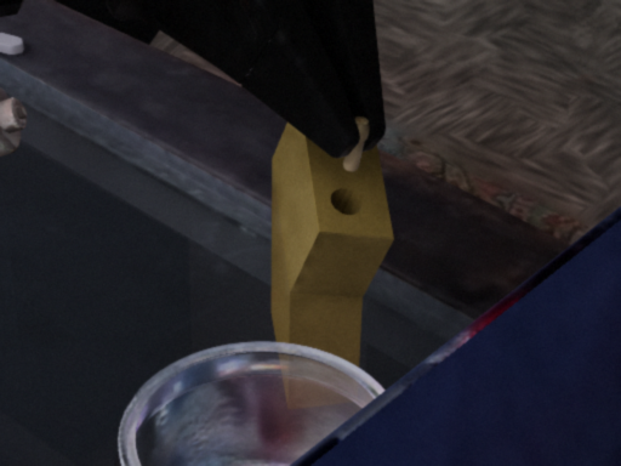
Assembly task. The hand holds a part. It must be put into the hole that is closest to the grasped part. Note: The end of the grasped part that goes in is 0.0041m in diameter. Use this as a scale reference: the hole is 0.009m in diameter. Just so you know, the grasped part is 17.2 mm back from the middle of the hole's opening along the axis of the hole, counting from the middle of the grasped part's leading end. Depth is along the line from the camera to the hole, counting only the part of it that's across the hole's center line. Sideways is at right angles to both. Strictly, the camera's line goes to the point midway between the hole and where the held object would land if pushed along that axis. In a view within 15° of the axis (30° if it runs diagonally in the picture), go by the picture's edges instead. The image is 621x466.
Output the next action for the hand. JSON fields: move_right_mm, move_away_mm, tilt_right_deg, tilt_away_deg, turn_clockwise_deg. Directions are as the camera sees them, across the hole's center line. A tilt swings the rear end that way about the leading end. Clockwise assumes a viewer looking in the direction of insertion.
{"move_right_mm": 3.1, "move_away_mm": 4.1, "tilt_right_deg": 10, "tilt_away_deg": -9, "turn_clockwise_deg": 0}
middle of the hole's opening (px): (346, 201)
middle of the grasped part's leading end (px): (350, 167)
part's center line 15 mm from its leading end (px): (360, 122)
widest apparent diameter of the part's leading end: 16 px
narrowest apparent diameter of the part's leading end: 9 px
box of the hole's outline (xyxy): [330, 188, 362, 215]
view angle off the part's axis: 54 degrees
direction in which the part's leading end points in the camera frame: [-0.17, 0.76, 0.63]
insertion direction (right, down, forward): [-0.28, 0.59, 0.76]
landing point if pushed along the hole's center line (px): (331, 206)
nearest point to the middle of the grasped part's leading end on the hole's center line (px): (365, 162)
